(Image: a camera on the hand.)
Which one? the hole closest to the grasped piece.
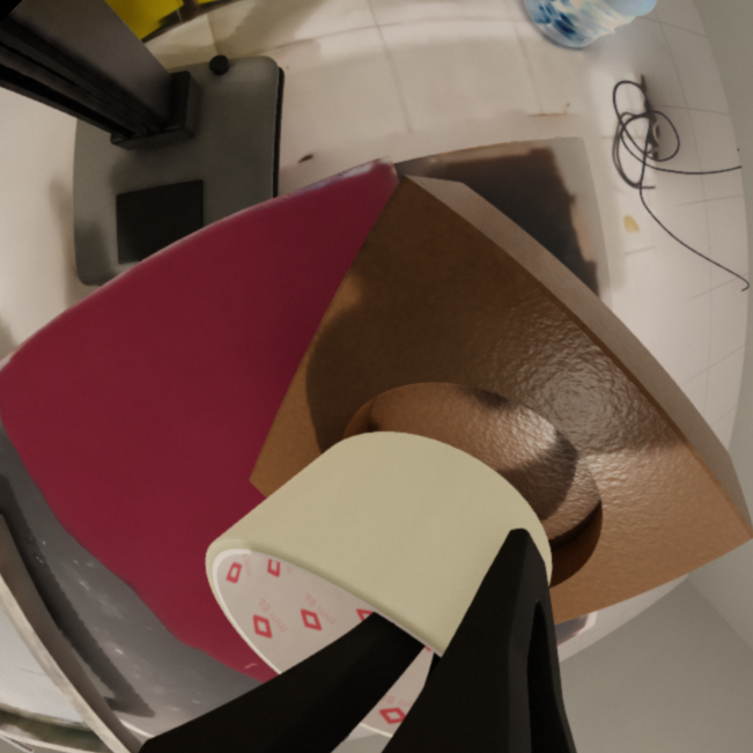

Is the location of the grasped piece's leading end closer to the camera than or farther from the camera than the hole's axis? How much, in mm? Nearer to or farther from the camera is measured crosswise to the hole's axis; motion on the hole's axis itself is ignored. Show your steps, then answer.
Leading end at (416, 551), hole at (458, 511)
Gap along the axis ≈ 13.1 mm
Pushed straight in, it lands at (433, 523)
Its miss has a component of 22.6 px farther from the camera
Scale that way ≈ 1.94 px/mm
Offset = 22.6 / 1.94 = 11.6 mm
=> Farther, 11.6 mm
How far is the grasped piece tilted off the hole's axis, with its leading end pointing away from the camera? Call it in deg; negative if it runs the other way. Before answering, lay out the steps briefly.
If it were straight, the grasped piece would be seen about 57° from end-on
It's seen about 50° from end-on
Its back end leans 57 - 50 = 7° closer to the camera, so its leading end points farther from the camera
=> 7
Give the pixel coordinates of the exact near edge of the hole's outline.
(518, 403)
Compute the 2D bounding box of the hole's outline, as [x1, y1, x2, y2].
[340, 382, 602, 596]
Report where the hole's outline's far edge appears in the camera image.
(420, 573)
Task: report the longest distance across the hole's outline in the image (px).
277 px
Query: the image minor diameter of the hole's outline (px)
196 px
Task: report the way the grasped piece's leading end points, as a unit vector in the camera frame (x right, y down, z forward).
[0.42, -0.36, 0.83]
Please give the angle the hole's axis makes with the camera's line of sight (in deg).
48°
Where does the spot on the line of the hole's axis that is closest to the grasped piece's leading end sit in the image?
(442, 540)
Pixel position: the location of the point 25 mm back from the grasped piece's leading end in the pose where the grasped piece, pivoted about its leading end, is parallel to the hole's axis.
(378, 612)
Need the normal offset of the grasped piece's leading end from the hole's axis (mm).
12.8 mm
